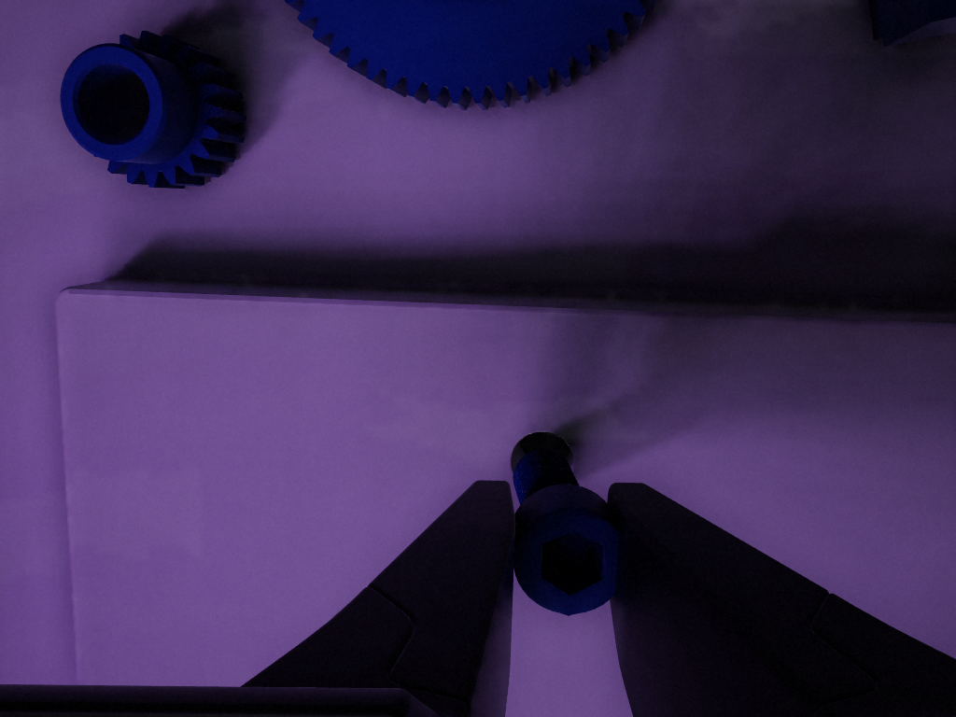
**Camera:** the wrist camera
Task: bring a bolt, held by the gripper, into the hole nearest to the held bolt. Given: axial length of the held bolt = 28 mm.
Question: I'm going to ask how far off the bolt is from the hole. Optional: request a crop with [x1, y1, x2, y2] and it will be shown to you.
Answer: [420, 390, 620, 590]
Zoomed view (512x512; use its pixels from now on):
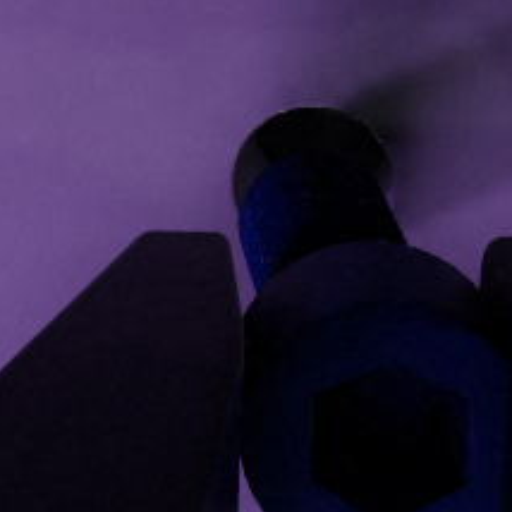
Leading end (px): (312, 219)
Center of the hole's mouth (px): (313, 185)
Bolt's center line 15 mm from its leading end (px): (336, 324)
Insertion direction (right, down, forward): [0.12, -0.17, 0.98]
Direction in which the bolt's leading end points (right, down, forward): [-0.01, -0.21, 0.98]
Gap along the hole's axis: 0.0040 m
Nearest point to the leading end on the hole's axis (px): (309, 206)
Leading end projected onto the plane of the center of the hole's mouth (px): (316, 197)
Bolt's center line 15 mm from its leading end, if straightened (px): (297, 312)
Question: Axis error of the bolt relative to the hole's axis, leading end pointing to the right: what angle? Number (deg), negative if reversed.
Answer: -7
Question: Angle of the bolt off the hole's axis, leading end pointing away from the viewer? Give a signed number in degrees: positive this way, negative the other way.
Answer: -1
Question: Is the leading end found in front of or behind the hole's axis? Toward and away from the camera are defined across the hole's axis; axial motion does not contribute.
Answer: Behind
